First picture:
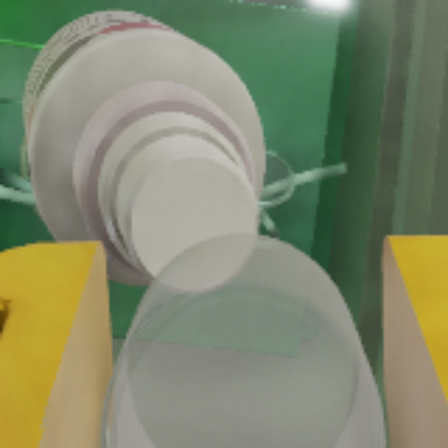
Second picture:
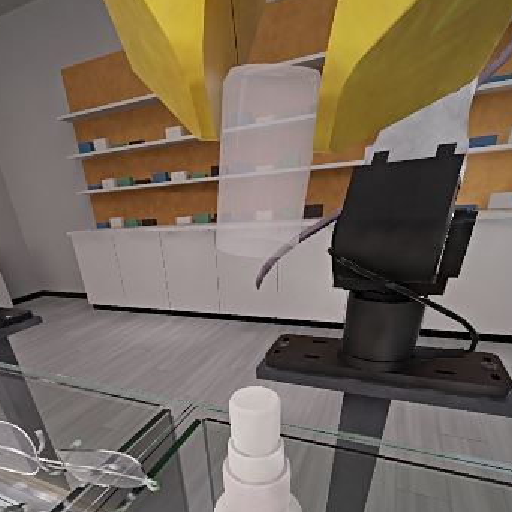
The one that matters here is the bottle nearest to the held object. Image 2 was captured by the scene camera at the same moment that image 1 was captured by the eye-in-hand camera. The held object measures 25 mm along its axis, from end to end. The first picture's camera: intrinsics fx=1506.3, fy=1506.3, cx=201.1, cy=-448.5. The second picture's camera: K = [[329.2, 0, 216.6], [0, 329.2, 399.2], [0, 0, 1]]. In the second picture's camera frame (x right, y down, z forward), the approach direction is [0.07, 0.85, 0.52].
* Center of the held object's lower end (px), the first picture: x=243, y=360
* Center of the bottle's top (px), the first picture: x=192, y=222
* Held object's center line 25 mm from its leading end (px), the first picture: x=242, y=440
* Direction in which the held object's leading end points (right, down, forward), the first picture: [0.03, 0.33, 0.94]
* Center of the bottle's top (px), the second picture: x=254, y=397
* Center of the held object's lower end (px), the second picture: x=256, y=246
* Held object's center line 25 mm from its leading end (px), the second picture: x=274, y=73
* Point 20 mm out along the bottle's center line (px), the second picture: x=253, y=317
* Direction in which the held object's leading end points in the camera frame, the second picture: [-0.04, 0.79, 0.61]
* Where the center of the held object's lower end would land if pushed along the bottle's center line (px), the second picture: x=257, y=390
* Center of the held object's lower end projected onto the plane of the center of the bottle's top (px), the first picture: x=193, y=266
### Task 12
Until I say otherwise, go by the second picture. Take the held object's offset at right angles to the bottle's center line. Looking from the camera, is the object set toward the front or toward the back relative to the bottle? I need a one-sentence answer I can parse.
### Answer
It is set toward the back.
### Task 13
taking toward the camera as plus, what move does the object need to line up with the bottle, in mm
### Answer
+4 mm
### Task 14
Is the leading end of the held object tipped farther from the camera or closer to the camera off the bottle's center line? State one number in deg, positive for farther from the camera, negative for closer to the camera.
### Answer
6
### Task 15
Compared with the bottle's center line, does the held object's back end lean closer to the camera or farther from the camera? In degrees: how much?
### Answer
Closer, 6 degrees
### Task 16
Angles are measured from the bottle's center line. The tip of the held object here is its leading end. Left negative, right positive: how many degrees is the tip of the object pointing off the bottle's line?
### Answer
-7°
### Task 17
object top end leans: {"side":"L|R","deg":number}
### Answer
{"side":"R","deg":7}
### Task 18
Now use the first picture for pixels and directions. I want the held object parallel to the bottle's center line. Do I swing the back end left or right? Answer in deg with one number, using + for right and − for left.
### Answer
8
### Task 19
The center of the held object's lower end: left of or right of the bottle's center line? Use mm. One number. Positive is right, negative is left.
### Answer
0
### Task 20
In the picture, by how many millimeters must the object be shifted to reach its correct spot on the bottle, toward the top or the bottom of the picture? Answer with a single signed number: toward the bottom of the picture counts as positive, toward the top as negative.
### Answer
-4 mm
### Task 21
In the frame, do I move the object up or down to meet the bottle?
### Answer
up
